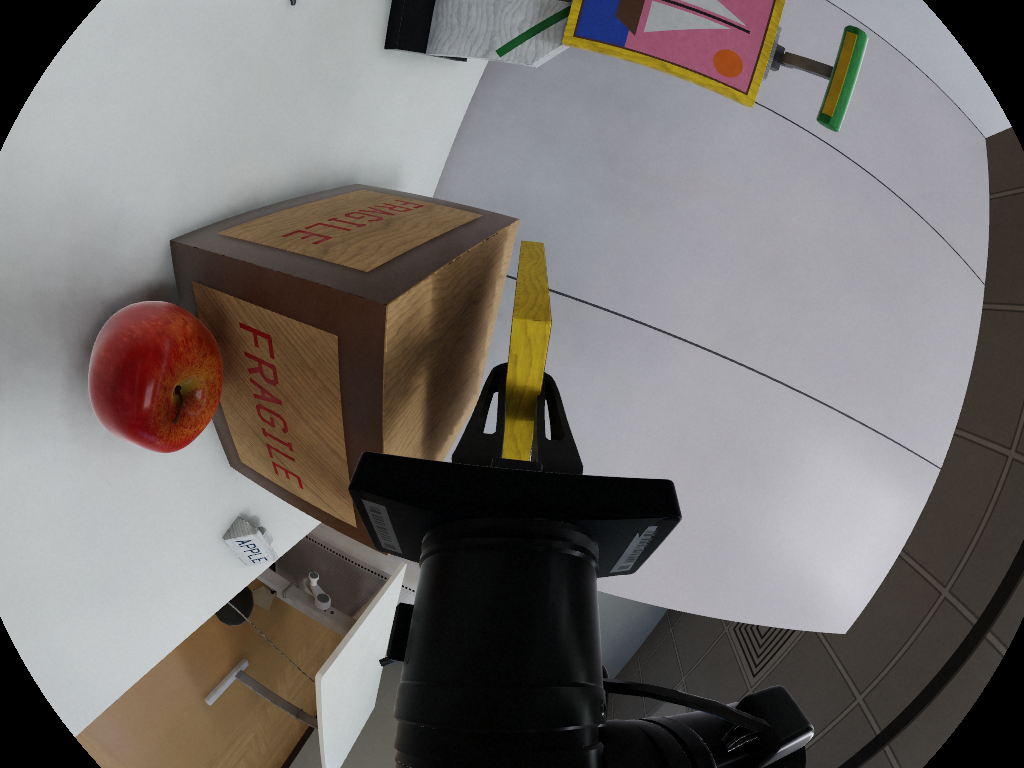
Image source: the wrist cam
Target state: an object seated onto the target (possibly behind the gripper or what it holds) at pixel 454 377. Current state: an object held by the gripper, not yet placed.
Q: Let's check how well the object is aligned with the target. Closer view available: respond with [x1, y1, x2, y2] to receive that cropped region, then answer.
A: [100, 20, 720, 640]
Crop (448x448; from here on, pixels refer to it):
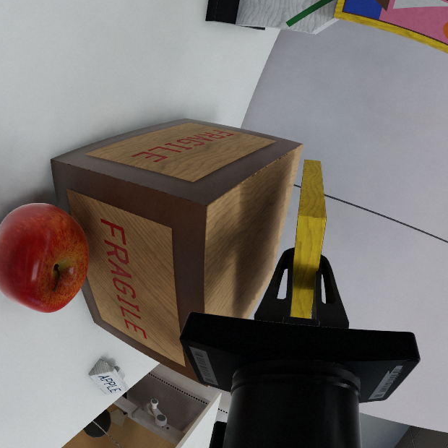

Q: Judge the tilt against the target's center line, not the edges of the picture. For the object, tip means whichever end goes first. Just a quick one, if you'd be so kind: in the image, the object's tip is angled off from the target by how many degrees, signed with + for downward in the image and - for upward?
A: +14°

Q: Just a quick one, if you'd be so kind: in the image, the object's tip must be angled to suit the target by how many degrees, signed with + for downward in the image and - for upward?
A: -14°

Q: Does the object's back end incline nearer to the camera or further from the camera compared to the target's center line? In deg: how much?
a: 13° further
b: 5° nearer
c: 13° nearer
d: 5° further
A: d

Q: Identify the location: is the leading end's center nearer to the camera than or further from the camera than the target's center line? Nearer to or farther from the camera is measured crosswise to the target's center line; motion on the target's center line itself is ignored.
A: Nearer

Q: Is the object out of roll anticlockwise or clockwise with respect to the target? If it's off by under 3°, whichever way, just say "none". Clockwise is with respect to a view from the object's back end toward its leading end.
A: none

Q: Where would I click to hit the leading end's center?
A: (293, 269)

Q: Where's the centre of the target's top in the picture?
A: (255, 258)

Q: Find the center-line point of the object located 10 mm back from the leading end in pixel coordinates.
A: (304, 270)

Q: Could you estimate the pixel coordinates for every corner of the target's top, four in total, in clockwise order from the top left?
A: (208, 206), (303, 143), (272, 276), (208, 388)

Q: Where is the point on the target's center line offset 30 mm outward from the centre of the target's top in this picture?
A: (283, 268)

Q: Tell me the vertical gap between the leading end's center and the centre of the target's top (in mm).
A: 41

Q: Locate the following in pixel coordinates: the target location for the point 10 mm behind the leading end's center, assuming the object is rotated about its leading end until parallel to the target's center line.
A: (303, 273)

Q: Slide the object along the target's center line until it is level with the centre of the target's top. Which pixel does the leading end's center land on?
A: (251, 254)
